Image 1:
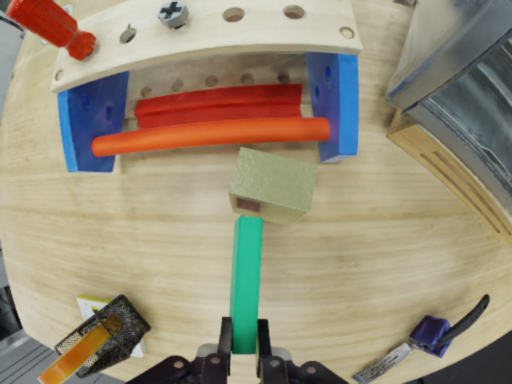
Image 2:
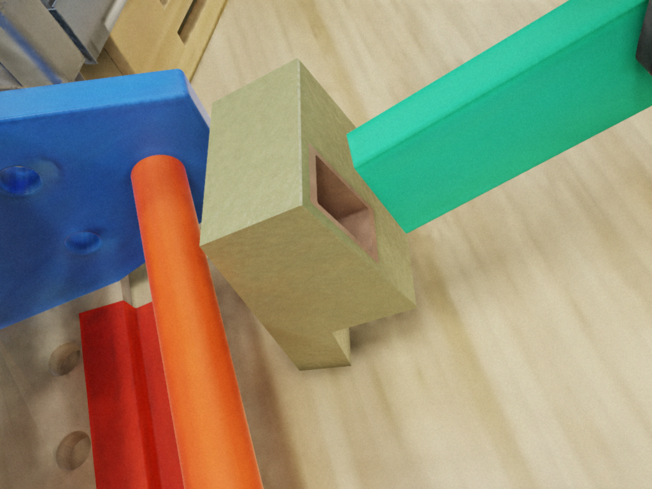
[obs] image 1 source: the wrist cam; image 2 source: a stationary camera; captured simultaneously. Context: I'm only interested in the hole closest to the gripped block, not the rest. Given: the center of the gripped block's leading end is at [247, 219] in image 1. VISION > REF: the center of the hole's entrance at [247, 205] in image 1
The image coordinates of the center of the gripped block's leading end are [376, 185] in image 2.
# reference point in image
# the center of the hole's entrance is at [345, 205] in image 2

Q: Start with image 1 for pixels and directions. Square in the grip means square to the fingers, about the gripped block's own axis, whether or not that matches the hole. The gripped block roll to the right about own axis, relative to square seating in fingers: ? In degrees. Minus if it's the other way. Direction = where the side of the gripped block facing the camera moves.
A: 8
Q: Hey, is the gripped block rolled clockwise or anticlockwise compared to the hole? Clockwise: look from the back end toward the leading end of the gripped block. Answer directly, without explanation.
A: clockwise
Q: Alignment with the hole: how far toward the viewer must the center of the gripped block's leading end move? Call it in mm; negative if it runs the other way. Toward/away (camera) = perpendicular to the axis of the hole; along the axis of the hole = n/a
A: -0.5
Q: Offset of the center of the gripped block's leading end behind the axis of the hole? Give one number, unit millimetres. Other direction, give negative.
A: -0.5
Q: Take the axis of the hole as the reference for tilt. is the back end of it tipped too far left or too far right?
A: right
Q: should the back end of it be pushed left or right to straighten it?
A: left
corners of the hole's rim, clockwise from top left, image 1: [236, 197], [260, 203], [257, 212], [237, 207]
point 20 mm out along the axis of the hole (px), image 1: [240, 233]
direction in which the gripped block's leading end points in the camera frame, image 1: [0.05, -0.96, 0.26]
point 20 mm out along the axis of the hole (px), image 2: [411, 180]
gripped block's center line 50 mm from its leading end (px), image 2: [554, 86]
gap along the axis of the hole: 10.1 mm
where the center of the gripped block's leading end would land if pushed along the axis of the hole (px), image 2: [344, 198]
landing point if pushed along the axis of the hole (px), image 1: [251, 205]
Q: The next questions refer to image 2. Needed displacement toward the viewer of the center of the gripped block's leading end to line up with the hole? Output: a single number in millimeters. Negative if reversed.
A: 1.1
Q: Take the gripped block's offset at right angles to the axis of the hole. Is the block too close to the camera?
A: No.
